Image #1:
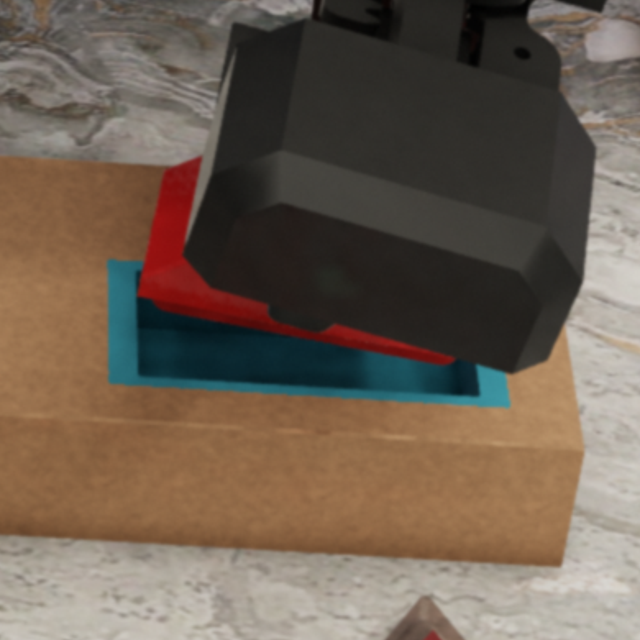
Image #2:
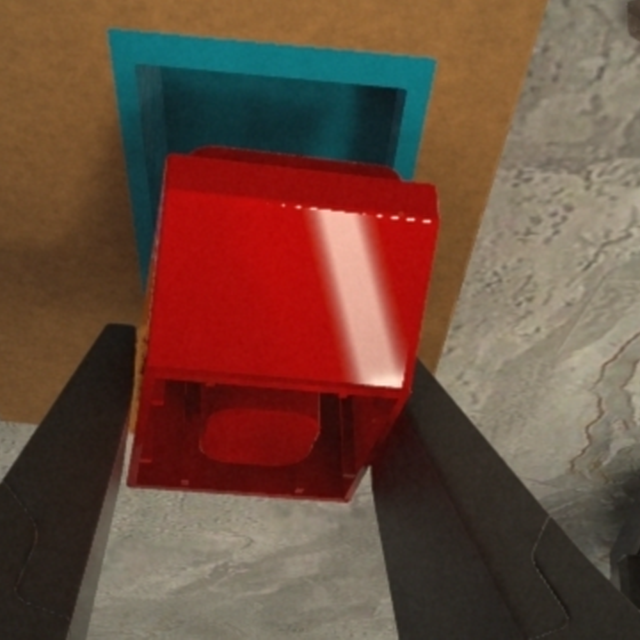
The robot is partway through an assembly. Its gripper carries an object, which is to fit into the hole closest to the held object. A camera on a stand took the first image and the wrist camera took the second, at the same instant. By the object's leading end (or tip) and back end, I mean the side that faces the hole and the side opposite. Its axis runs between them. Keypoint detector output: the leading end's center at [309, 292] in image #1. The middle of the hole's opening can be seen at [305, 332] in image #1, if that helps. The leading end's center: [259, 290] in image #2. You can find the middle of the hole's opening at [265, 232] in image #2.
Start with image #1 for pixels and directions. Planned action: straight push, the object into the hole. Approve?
Not yet. Swing the object's back end 3° left and 6° away from the camera, pivoting on its leading end. Twist it 9° counterclockwise, as seen from its back end. Then push it straight in.
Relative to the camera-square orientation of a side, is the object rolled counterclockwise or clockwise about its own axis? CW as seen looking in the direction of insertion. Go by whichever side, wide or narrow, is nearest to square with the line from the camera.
counterclockwise
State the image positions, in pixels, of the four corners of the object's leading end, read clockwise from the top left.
[169, 217], [466, 275], [454, 370], [149, 310]
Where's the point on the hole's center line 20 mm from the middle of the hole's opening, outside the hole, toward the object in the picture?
[317, 249]
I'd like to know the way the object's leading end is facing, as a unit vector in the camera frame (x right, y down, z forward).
[-0.12, 0.72, 0.68]
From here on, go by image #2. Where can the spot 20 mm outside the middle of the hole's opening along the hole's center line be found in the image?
[250, 352]
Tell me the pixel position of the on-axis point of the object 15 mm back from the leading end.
[259, 383]
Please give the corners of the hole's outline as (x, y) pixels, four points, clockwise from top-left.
[134, 63], [407, 88], [360, 353], [165, 334]
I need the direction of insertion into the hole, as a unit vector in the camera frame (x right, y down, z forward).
[0.09, -0.84, 0.54]
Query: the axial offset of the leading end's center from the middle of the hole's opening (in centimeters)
0.97
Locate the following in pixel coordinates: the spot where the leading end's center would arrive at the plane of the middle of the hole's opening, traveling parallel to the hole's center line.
[266, 233]
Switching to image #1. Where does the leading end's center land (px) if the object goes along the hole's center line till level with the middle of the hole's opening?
[304, 332]
